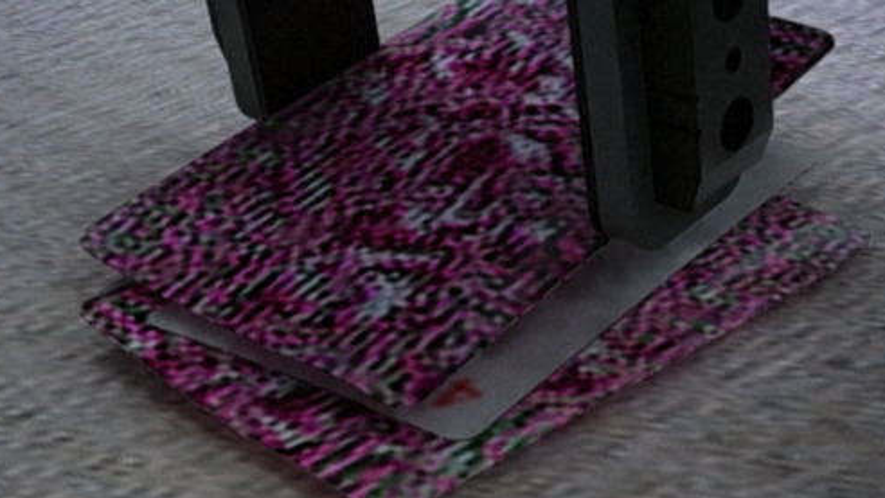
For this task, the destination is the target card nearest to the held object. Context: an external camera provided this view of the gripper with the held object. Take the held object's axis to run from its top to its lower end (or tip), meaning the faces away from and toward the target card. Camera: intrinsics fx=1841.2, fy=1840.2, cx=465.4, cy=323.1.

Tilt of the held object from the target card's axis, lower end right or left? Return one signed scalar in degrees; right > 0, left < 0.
+6
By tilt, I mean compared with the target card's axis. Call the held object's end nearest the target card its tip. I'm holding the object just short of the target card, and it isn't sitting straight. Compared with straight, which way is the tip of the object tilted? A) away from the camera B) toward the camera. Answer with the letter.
A
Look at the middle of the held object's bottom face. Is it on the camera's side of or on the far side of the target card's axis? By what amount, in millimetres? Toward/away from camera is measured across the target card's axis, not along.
far side, 0.6 mm
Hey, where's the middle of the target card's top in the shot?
(479,218)
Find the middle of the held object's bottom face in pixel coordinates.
(473,155)
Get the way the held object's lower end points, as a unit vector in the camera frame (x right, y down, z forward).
[0.14, 0.78, 0.61]
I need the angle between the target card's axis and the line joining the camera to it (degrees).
64°
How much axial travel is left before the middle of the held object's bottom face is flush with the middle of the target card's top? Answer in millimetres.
8.8 mm
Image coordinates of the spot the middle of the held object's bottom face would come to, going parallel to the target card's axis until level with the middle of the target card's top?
(476,216)
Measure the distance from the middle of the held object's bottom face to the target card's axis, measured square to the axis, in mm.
0.8 mm
